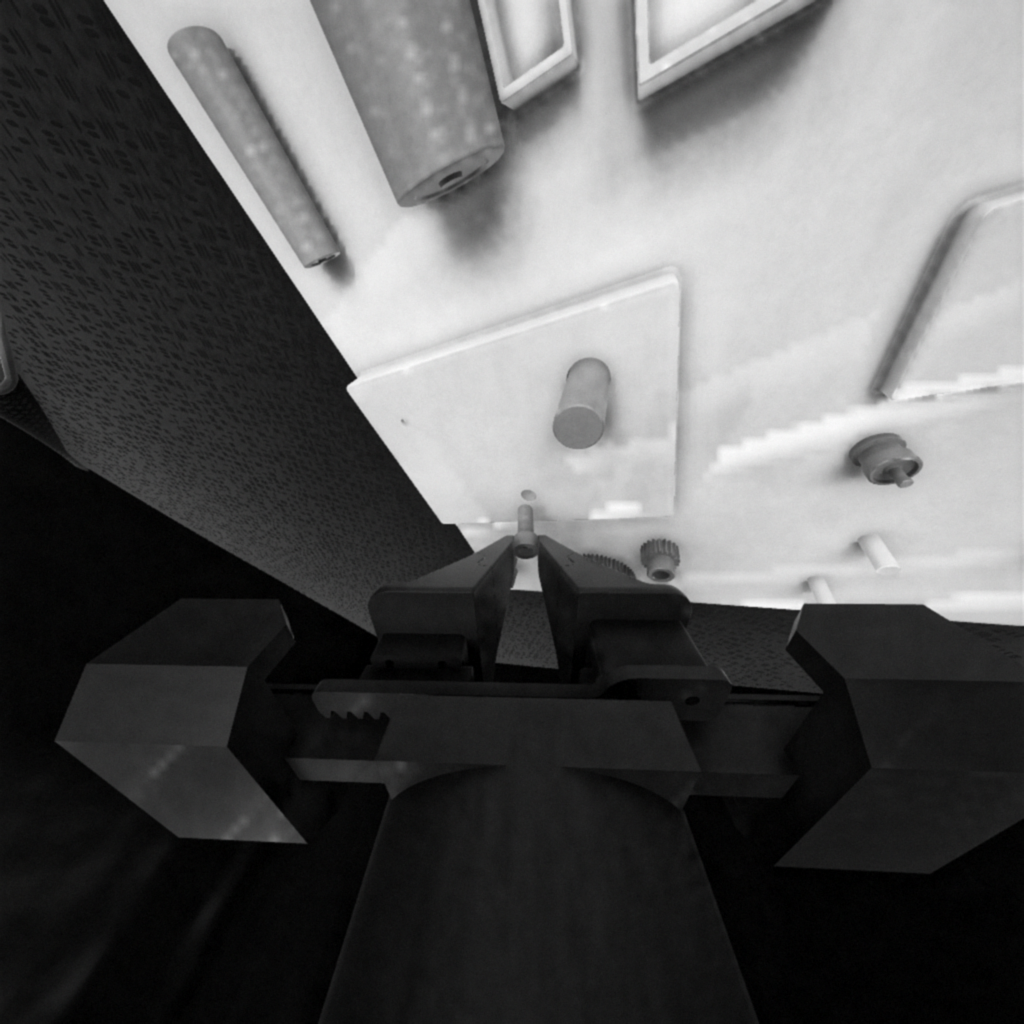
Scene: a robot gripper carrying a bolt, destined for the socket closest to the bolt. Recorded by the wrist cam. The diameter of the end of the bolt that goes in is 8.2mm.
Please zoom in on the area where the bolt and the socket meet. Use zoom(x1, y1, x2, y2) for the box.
zoom(460, 450, 570, 560)
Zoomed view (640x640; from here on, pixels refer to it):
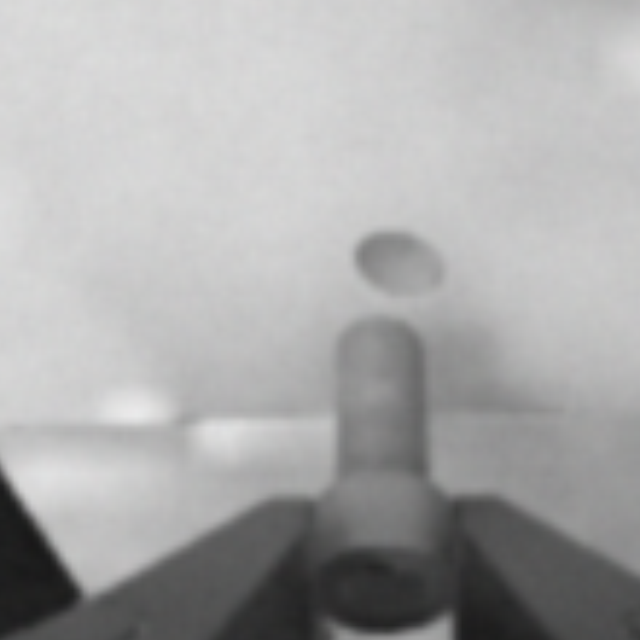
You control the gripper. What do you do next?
Swing the bolt's rear end 14 degrees left and 4 degrees to the far side, pivoting on its leading end. Move the bolt 1 mm left and 2 mm to the far side. Then push it straight in.
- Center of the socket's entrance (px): (399, 266)
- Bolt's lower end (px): (379, 346)
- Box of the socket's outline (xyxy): [355, 232, 443, 298]
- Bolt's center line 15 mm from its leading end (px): (381, 469)
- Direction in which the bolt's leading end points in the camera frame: [0.02, -0.73, 0.69]
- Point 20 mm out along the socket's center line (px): (350, 414)
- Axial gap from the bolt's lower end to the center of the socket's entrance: 13 mm
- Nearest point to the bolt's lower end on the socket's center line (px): (368, 359)
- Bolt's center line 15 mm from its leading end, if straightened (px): (340, 467)
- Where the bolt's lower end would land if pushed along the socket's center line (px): (410, 253)
